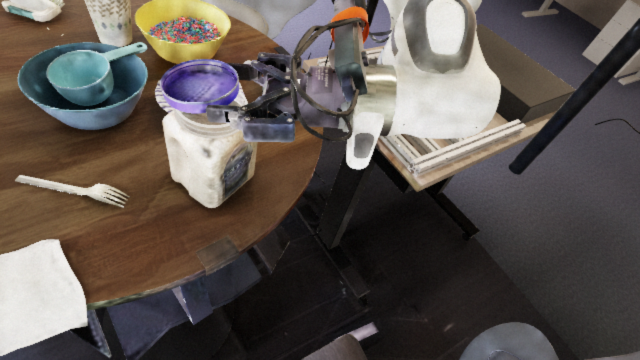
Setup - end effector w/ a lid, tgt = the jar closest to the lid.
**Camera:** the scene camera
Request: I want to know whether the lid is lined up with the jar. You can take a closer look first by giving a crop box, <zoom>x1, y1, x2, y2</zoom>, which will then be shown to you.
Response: <zoom>130, 10, 280, 160</zoom>
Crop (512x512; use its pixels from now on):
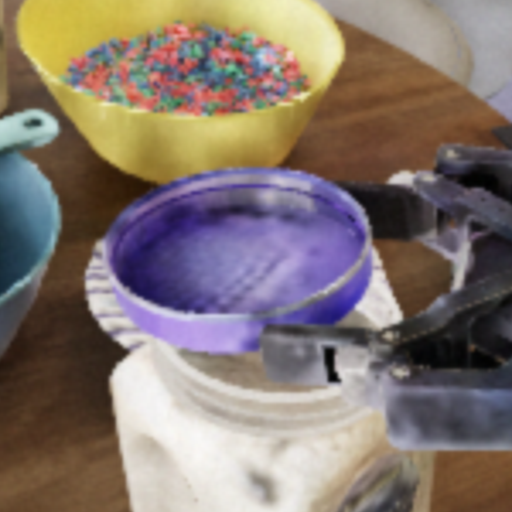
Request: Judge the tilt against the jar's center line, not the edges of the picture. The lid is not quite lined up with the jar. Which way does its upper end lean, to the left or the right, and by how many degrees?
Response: To the left, 8.3°
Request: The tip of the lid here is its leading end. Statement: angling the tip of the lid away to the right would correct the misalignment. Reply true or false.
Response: false
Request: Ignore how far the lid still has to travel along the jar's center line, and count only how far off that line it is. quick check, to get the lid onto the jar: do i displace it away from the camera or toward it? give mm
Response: toward the camera, 4 mm
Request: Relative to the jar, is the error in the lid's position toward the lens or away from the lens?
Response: Away from the lens
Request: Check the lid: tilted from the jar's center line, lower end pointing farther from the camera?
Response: No
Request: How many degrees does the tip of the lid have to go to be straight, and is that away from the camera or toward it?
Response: 2.5°, away from the camera
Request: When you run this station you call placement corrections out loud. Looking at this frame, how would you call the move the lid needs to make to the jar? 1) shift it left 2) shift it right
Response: 2
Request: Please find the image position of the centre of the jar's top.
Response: (279, 314)
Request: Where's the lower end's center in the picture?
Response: (246, 275)
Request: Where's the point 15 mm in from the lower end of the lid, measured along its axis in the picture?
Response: (239, 240)
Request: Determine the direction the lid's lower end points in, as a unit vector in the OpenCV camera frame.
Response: [-0.06, 0.65, 0.76]
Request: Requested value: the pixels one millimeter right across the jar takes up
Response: 2.8
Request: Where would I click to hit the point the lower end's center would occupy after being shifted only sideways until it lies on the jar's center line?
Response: (279, 283)
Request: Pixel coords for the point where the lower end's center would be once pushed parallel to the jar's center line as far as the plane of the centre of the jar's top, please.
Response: (247, 306)
